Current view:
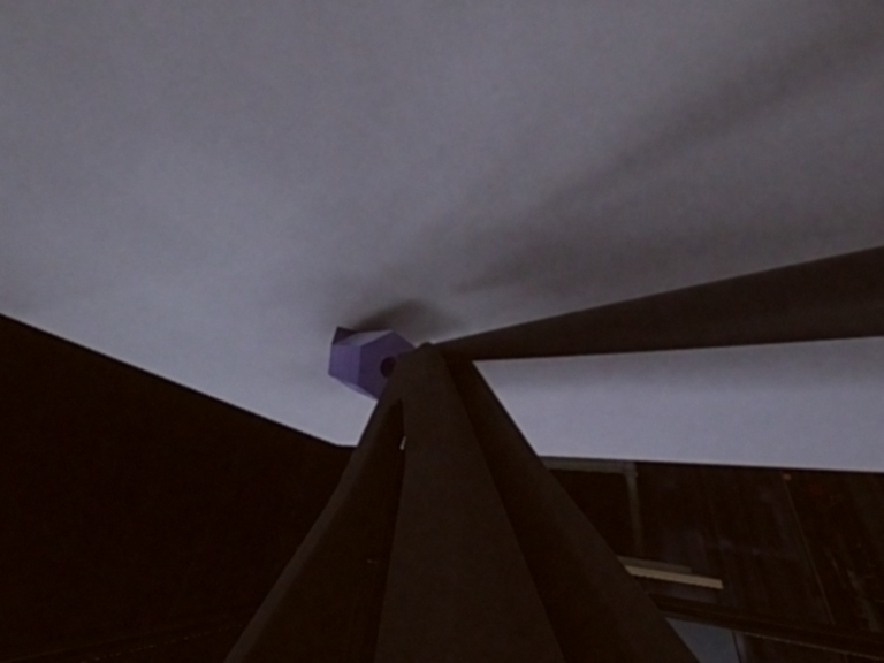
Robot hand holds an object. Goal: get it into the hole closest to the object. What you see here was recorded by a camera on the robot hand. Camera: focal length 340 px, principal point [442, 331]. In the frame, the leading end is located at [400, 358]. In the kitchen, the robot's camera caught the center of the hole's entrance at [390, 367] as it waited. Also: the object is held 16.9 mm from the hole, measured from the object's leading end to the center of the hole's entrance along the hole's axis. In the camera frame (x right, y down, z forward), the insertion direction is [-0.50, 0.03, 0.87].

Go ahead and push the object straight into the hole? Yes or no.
No. Swing the object's back end 6° toward the bottom of the picture, pivoting on its leading end. Move the object 3.6 mm toward the bottom of the picture and 4.3 mm further from the camera. Then guide it straight in.
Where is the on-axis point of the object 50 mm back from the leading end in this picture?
[508, 343]
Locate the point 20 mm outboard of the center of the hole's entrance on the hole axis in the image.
[415, 372]
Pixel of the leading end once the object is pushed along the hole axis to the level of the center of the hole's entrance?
[381, 356]
